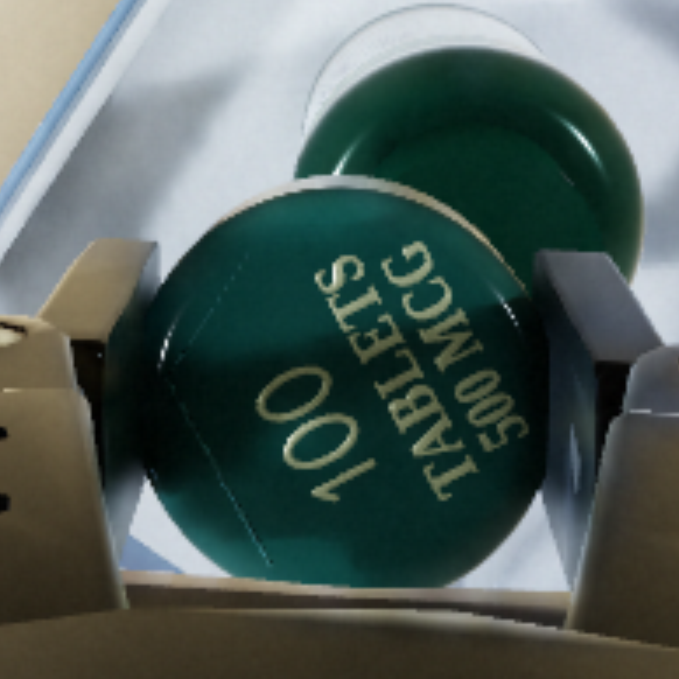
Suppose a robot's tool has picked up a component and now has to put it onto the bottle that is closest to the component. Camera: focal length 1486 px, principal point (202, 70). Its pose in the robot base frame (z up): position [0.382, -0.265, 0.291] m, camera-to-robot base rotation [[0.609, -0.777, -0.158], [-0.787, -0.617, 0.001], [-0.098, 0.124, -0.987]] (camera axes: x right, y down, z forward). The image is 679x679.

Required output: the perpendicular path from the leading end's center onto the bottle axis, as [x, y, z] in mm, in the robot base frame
[11.7, -12.6, 0.0]
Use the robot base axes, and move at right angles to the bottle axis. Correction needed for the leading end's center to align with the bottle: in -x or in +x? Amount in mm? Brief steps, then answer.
Move right ≈ 17.1 mm, along [0.61, -0.79, 0.00]
Move down in the image ≈ -1.5 mm, along [-0.79, -0.61, 0.00]
x: 17.1 × 0.61 + -1.5 × -0.79 = 11.6 mm
Answer: 11.6 mm +x
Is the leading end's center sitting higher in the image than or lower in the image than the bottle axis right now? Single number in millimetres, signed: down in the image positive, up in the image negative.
1.5
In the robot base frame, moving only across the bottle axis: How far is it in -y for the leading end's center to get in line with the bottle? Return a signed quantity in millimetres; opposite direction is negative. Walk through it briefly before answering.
Move right ≈ 17.1 mm, along [0.61, -0.79, 0.00]
Move down in the image ≈ -1.5 mm, along [-0.79, -0.61, 0.00]
y: 17.1 × -0.79 + -1.5 × -0.61 = -12.6 mm
Answer: 12.6
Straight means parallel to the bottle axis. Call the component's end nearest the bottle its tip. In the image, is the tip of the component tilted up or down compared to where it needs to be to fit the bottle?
down
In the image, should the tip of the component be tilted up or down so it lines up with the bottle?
up
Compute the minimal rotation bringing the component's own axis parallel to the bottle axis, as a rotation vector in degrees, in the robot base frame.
[4, -5, 0]
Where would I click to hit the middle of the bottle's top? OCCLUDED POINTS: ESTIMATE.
(480, 268)
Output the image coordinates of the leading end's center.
(342, 363)
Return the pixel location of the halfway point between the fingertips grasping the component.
(343, 340)
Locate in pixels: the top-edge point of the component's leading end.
(345, 173)
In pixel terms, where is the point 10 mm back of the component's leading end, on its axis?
(341, 385)
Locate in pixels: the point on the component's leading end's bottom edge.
(340, 551)
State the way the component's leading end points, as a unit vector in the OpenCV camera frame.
[0.10, -0.02, 0.99]
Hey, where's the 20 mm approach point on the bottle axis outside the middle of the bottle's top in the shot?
(495, 313)
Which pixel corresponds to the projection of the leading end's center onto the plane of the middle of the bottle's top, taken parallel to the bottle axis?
(344, 276)
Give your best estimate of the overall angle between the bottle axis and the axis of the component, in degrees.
6
